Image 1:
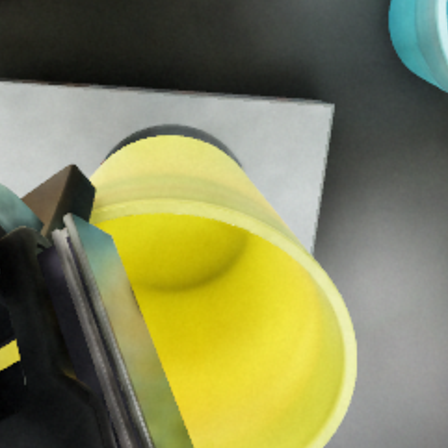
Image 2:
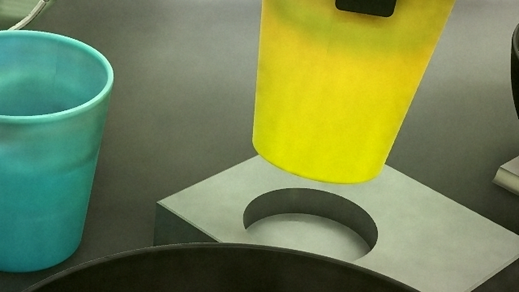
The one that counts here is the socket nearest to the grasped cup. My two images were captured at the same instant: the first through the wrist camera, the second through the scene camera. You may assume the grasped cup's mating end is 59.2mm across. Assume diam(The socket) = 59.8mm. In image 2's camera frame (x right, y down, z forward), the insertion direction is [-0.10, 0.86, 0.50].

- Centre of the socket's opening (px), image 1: (170, 203)
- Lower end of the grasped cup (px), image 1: (169, 216)
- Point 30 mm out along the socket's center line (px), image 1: (168, 221)
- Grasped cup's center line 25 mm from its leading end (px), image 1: (168, 249)
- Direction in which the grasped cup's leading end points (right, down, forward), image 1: [0.06, -0.43, 0.90]
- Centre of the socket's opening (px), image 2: (310, 224)
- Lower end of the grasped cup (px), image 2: (316, 156)
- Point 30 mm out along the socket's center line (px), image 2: (319, 166)
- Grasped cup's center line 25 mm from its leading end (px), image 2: (329, 101)
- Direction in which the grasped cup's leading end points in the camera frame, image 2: [-0.20, 0.91, 0.37]
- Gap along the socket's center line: 35.9 mm
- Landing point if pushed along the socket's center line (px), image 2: (305, 227)
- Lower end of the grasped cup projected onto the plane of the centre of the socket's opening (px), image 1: (171, 195)
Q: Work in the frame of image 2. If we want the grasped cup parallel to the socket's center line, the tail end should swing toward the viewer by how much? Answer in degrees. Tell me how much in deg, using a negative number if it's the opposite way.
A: 9
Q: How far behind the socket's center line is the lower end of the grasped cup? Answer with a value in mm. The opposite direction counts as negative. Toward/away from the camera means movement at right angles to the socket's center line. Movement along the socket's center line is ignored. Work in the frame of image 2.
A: -2.4
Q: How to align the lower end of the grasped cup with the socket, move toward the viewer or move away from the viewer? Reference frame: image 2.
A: Away
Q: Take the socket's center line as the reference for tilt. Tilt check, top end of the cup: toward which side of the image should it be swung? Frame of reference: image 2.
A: Left
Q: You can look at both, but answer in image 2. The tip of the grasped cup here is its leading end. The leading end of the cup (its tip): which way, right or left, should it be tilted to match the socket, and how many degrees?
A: Right, 4°
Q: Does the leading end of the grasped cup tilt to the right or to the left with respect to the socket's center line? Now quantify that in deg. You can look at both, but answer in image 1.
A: 1° left
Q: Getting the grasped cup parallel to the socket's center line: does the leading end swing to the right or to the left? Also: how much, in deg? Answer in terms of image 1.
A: 1° right
